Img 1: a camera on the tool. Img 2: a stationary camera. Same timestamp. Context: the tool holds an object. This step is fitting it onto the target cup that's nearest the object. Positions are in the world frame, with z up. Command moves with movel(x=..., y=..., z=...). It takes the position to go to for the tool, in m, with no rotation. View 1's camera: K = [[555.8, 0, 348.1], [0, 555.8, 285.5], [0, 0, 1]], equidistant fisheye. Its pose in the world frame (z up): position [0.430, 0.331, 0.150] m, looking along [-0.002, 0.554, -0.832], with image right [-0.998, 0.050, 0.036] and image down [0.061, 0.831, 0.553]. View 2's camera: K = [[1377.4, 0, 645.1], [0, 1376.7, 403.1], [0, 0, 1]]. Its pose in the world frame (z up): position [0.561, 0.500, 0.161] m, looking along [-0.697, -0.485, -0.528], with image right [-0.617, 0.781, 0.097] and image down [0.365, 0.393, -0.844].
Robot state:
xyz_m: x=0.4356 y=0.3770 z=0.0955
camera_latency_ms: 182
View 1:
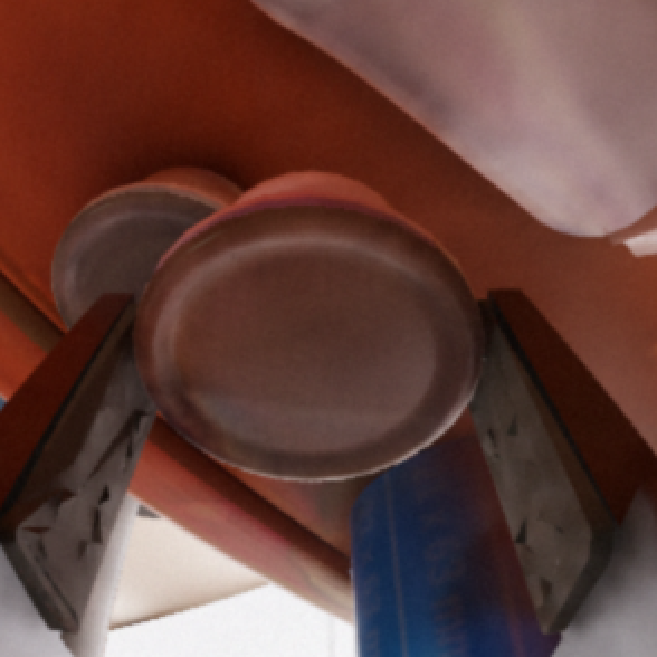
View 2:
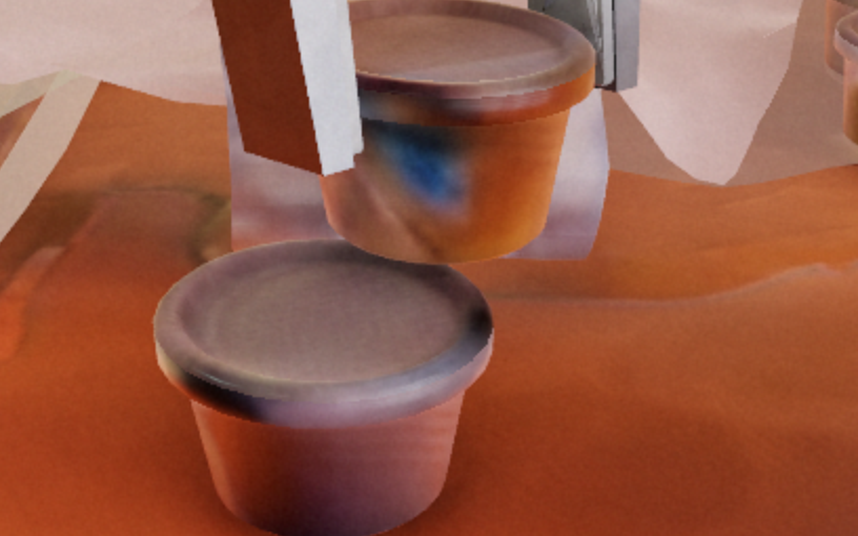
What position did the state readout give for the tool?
x=0.4356 y=0.3770 z=0.0955
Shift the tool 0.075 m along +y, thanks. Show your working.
Now at x=0.4356 y=0.3770 z=0.0955
Move by x=0.0000 y=0.0750 z=0.0000
x: 0.4356 + 0.0000 = 0.4356
y: 0.3770 + 0.0750 = 0.4520
z: 0.0955 + 0.0000 = 0.0955
=> movel(x=0.4356, y=0.4520, z=0.0955)
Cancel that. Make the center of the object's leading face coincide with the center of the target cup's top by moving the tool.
movel(x=0.4618, y=0.3845, z=0.0942)
